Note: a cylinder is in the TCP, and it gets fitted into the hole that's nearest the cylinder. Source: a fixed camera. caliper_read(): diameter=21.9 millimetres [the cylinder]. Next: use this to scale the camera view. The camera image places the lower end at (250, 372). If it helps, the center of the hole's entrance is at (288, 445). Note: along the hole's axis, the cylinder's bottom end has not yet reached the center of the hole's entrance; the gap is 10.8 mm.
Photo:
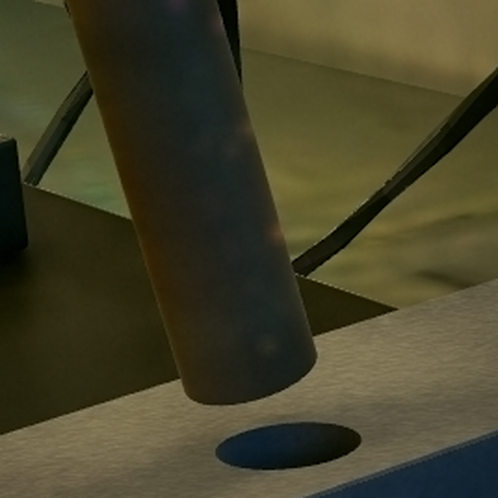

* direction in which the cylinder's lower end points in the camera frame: [0.27, 0.88, 0.40]
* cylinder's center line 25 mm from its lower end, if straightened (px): (235, 220)
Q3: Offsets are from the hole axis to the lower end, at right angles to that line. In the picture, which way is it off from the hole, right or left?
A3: left
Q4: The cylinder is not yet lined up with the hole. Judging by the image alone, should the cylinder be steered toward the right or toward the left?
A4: Toward the right
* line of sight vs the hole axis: 72°
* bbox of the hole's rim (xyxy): [215, 422, 361, 470]
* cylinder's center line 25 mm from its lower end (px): (209, 232)
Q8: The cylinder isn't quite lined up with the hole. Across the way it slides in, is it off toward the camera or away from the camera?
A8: away
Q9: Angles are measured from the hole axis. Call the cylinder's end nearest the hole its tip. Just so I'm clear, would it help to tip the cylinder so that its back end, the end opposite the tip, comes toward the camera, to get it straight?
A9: No
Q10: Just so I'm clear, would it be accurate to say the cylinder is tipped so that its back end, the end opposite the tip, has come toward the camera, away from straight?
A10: Yes
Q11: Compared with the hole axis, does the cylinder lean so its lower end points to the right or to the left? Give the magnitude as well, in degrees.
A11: 10° right
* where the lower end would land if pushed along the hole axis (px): (257, 437)
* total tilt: 12°
